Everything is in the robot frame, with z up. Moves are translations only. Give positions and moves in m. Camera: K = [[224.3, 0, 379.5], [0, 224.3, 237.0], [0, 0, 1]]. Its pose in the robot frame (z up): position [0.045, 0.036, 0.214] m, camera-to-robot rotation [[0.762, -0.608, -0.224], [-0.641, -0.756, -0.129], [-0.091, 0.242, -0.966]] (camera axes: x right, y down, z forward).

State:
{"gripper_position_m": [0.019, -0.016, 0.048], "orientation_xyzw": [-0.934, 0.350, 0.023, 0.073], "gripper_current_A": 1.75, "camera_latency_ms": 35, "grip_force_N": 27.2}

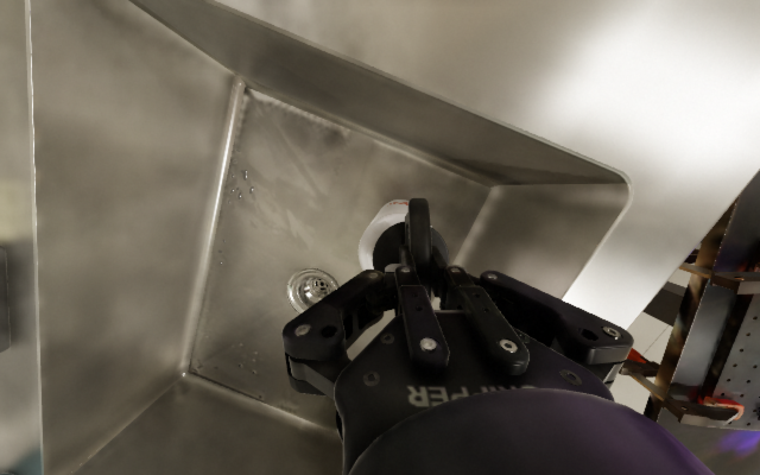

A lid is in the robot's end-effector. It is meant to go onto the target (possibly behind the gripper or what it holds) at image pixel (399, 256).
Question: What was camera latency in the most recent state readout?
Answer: 35 ms
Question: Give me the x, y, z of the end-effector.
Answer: [0.019, -0.016, 0.048]
